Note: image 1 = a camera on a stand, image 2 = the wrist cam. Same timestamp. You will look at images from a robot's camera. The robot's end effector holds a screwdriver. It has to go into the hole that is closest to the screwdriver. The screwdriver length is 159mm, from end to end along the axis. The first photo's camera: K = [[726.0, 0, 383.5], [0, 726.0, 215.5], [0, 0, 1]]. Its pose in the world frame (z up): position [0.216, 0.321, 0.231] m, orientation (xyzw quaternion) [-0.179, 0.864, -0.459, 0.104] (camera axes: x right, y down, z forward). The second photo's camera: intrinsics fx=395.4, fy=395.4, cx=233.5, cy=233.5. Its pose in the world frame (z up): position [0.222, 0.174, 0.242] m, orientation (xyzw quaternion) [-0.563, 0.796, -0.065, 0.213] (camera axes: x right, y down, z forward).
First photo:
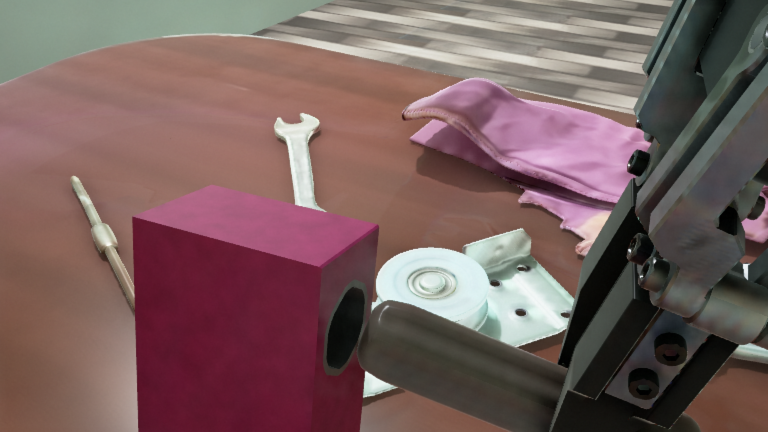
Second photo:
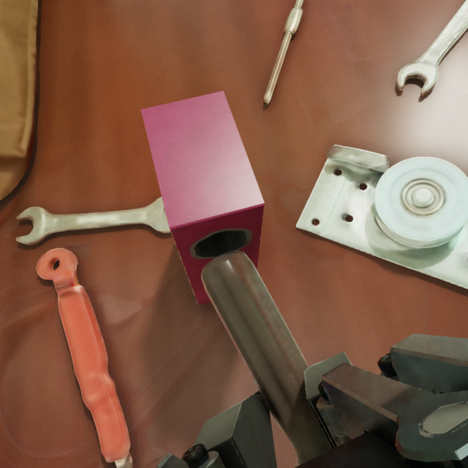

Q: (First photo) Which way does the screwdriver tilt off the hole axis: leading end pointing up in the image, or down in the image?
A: Up
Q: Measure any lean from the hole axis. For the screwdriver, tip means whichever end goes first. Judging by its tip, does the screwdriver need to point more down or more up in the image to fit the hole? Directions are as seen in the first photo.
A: down
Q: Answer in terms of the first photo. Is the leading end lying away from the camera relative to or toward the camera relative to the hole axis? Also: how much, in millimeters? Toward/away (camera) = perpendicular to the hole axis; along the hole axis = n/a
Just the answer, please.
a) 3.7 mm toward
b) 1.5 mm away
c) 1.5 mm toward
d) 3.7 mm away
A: a
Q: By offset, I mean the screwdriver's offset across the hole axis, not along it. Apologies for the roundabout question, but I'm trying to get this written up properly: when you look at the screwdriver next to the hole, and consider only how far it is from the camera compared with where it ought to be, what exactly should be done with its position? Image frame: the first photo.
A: Move it farther from the camera
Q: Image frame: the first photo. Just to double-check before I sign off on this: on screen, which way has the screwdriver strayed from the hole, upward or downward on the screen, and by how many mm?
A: Upward, 0.9 mm
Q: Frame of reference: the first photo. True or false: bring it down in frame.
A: True
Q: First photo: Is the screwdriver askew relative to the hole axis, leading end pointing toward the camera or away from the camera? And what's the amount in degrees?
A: Toward, 18 deg
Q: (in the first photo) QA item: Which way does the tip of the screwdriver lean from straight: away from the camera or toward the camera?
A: The tip leans 18° toward the camera.
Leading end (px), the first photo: (364, 329)
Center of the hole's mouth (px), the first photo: (346, 328)
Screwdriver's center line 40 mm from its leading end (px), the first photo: (516, 390)
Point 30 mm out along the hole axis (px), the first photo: (458, 361)
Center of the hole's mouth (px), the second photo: (221, 244)
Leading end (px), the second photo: (218, 257)
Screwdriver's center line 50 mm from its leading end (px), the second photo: (285, 381)
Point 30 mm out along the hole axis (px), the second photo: (243, 319)
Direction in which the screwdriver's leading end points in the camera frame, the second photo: [-0.48, -0.87, 0.15]
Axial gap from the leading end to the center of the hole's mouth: 6.1 mm
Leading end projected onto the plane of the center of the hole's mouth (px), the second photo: (214, 243)
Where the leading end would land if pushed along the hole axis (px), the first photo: (342, 322)
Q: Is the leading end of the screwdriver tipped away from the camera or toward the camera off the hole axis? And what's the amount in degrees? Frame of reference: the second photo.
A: Toward, 15 deg
